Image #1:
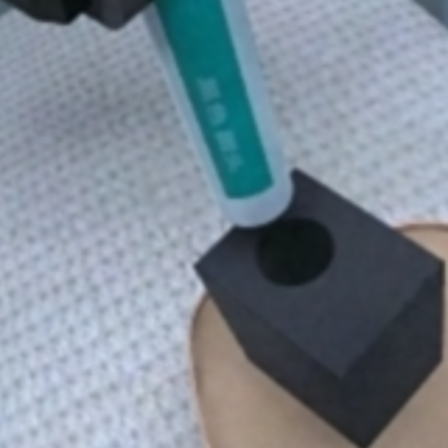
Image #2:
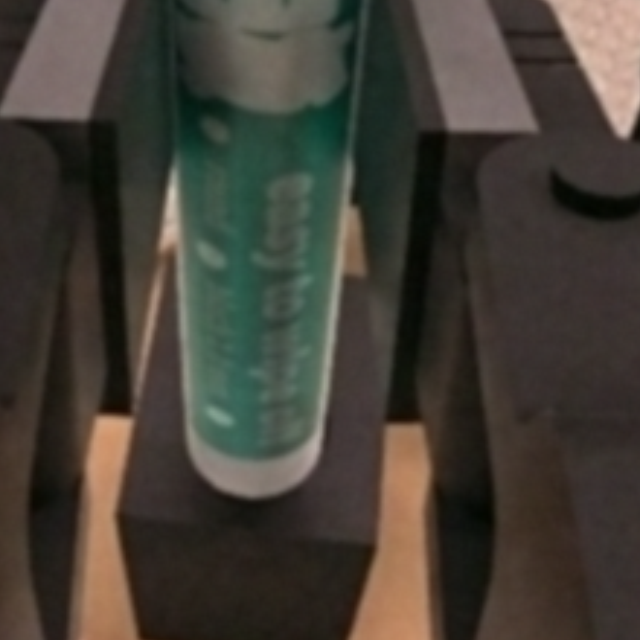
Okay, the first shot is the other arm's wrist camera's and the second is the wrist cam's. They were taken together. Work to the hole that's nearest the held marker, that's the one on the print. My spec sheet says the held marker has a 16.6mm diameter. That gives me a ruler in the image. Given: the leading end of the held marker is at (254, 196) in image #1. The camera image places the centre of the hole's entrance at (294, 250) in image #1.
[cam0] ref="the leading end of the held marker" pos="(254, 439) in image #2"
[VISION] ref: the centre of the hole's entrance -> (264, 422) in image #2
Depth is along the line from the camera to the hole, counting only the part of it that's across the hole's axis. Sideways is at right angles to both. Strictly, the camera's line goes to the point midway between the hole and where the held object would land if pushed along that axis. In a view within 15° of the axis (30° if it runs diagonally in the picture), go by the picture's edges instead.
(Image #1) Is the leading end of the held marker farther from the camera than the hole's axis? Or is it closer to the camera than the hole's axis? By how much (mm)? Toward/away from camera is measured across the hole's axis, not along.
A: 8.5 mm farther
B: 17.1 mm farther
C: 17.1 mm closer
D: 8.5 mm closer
A

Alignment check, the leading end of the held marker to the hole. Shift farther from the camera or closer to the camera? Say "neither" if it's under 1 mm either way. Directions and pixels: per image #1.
Closer

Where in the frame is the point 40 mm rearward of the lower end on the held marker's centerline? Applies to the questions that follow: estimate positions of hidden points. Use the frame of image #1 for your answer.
(208, 54)

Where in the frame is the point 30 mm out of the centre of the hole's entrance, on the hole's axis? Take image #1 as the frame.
(265, 164)

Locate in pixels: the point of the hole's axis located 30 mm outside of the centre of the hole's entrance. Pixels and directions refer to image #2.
(273, 299)

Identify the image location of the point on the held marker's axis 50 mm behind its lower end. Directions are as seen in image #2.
(262, 175)

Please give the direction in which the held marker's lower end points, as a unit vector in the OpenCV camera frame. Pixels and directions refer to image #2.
[-0.04, 0.71, 0.70]

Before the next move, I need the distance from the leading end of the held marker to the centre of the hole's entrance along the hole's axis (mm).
12.3 mm

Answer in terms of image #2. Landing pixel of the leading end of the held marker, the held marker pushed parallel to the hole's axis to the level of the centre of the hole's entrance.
(252, 482)

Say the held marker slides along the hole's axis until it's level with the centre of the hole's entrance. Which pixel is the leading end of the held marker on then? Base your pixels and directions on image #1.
(266, 228)

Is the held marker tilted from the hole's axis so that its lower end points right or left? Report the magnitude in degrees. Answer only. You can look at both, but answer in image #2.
Right, 1°
